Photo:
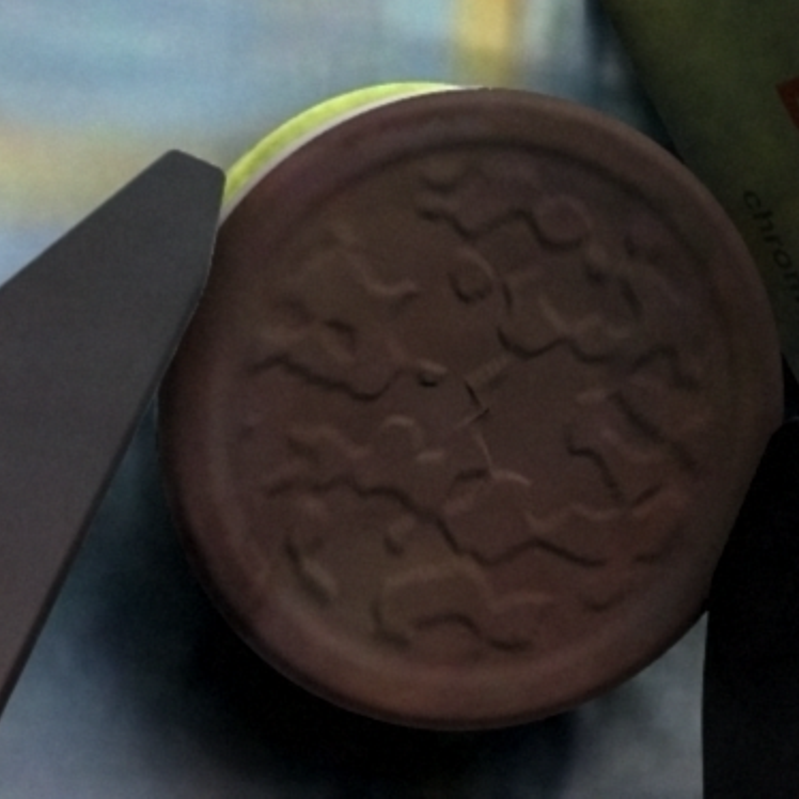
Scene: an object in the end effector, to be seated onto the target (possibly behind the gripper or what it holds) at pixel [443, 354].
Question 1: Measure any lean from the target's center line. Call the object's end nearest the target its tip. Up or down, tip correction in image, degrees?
Down 12°
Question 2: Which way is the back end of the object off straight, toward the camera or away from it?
Toward the camera, by 10°.
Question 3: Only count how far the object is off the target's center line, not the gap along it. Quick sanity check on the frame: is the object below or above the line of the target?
Below
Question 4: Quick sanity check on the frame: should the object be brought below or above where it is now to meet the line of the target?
Above
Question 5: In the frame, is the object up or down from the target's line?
It's down from the line in the frame.
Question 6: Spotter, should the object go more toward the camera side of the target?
No
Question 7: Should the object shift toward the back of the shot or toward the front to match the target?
Toward the back
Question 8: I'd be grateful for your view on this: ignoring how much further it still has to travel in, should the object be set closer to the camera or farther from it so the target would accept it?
farther
